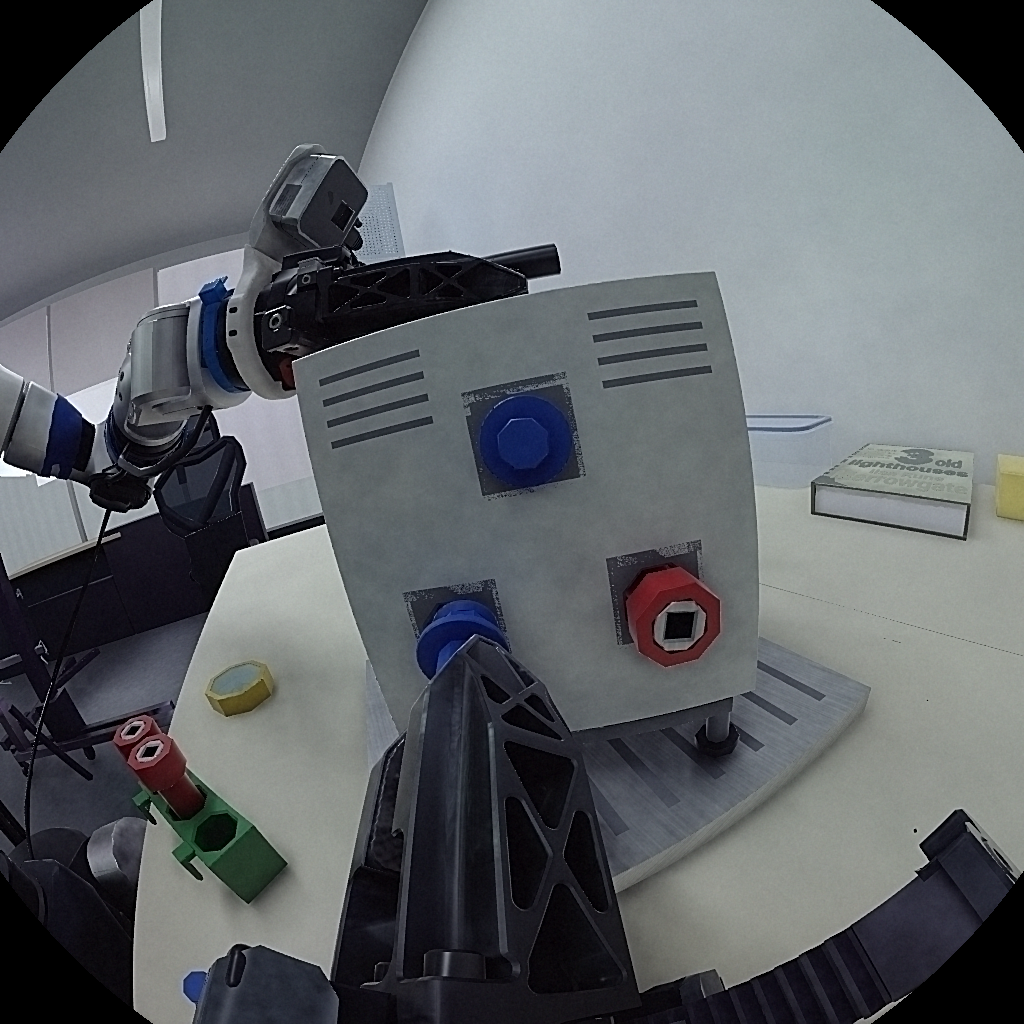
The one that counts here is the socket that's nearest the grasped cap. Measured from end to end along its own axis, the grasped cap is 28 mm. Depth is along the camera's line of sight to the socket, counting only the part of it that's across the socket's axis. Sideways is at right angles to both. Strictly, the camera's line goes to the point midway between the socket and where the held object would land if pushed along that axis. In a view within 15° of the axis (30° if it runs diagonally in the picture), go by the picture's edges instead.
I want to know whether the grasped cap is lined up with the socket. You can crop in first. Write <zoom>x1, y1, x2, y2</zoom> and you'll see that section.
<zoom>400, 560, 540, 700</zoom>
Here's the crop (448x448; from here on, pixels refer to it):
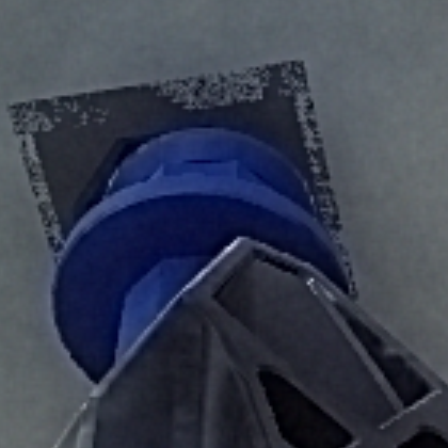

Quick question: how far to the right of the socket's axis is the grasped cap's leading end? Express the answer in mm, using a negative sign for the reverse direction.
1

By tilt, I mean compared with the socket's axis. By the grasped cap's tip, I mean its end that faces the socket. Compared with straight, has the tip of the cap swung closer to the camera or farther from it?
closer

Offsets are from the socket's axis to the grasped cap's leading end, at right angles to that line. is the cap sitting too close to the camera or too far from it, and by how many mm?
too close to the camera, 5 mm

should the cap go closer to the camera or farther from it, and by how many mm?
farther from the camera, 5 mm

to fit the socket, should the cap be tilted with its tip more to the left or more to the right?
right
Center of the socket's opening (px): [193, 233]
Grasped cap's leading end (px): [210, 207]
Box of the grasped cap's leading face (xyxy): [111, 120, 310, 286]
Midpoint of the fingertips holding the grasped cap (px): [219, 353]
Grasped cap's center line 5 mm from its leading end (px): [207, 239]
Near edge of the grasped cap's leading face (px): [241, 126]
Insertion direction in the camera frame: [0.07, -0.20, 0.98]
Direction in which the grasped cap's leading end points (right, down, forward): [-0.05, -0.31, 0.95]
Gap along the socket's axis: 4 mm
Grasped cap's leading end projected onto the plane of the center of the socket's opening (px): [216, 189]
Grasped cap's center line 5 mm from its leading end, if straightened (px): [200, 233]
